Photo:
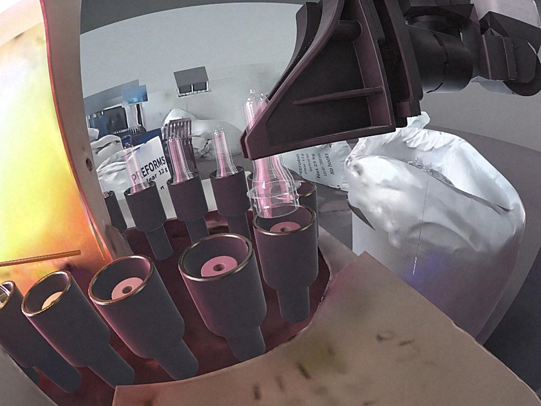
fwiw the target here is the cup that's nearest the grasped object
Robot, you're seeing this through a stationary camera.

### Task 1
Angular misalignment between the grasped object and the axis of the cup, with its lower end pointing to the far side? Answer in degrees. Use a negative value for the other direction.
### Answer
-6.8

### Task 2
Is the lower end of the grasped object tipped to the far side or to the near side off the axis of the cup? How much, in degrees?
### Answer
6.8 deg to the near side

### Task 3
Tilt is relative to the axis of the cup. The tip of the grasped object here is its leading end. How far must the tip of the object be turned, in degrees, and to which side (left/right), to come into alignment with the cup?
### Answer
3.9 degrees, left

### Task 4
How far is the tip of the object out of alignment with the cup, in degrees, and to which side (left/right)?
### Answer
3.9 degrees, right

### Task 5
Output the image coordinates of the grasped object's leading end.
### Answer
(278, 209)

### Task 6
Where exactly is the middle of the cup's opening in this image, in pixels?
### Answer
(283, 216)

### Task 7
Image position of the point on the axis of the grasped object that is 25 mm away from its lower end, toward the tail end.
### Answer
(269, 168)

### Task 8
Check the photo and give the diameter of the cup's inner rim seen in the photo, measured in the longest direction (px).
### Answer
56

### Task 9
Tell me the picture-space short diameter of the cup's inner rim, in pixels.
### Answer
26

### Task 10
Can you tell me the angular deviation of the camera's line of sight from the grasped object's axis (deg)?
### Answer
70.7

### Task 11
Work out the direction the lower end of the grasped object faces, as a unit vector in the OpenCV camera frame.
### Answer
[0.20, 0.93, 0.30]

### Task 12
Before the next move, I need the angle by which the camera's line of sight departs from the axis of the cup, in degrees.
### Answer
62.0

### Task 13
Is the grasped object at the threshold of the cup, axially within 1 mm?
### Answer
No

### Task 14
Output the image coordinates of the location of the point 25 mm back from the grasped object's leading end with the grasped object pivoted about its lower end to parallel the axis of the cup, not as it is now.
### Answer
(272, 168)

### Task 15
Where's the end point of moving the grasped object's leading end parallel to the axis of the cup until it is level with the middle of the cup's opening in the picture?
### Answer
(279, 219)
